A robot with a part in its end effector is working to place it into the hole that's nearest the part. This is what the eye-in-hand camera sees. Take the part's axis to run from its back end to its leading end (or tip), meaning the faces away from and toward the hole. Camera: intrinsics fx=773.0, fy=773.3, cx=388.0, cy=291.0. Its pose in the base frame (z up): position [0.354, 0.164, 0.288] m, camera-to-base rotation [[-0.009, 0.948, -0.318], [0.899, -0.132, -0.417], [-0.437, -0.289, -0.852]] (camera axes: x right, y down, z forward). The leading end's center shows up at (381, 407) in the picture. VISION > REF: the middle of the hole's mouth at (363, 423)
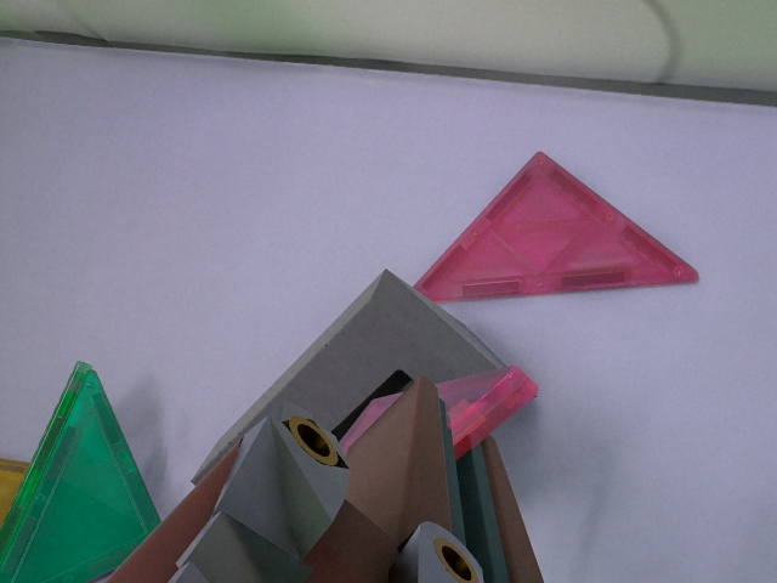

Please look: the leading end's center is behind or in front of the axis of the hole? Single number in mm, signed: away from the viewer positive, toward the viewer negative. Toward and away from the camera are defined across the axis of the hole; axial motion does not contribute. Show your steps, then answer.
Leading end at (381, 407), hole at (363, 423)
Gap along the axis ≈ 16.8 mm
Pushed straight in, it lands at (392, 375)
Its miss has a component of 54.9 px toward the viewer
Scale that way ≈ 3.16 px/mm
Offset = 54.9 / 3.16 = 17.4 mm
Answer: -17.4
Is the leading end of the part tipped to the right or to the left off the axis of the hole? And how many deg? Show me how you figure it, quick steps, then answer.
Leading end at (381, 407)
10 mm back along its center line: (373, 428)
If it were straight, that would be at (373, 428)
The difference has a component of 0.4 px to the left
At about 4.24 px/mm, that's 0.4 / 4.24 = 0.1 mm
Its back end leans asin(0.1 / 10) = 1° that way, so its leading end points to the right
Answer: Right, 1 degree
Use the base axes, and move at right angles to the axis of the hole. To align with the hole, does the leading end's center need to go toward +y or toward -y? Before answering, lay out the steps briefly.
Move to the right ≈ -2.9 mm, along [0.33, 0.81, -0.48]
Move away from the viewer ≈ 17.3 mm, along [0.70, -0.55, -0.46]
y: -2.9 × 0.81 + 17.3 × -0.55 = -11.9 mm
Answer: -y
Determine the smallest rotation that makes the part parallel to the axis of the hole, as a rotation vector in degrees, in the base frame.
[0, 1, 0]
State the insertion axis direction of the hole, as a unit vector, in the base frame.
[-0.64, -0.18, -0.75]
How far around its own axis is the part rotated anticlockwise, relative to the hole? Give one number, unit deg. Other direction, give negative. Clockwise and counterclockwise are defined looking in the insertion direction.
-1
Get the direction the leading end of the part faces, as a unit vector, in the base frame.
[-0.63, -0.18, -0.76]
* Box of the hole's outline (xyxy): [306, 367, 425, 475]
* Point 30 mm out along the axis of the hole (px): (339, 488)
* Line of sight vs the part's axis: 31 degrees
